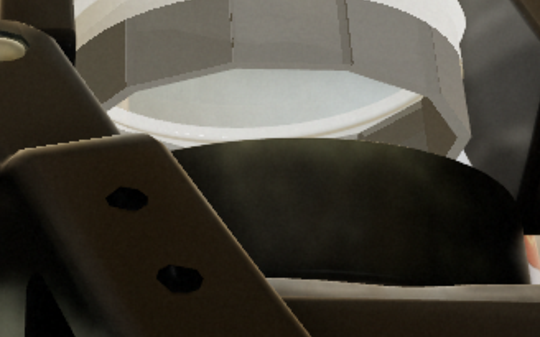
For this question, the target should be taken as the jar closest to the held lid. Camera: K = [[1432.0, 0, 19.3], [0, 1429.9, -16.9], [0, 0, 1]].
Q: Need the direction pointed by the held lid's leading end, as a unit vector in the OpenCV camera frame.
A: [0.02, -0.86, 0.51]

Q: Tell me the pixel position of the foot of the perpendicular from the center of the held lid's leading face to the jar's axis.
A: (267, 243)

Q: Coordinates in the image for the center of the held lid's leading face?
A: (270, 236)

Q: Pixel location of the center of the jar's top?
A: (260, 156)

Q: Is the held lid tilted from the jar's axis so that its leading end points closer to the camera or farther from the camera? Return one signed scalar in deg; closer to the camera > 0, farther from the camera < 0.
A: 0

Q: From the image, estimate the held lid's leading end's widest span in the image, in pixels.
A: 489

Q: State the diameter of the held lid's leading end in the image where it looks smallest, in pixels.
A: 175

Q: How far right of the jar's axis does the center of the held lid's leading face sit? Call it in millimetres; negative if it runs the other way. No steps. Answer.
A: 0

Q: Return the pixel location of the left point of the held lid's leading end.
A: (33, 248)

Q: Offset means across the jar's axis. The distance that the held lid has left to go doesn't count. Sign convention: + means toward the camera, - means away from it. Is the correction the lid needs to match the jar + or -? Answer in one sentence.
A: The correction is -.

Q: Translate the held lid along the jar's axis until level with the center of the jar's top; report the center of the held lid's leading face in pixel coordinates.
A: (262, 149)

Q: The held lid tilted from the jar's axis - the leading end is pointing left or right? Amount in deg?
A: 1° right
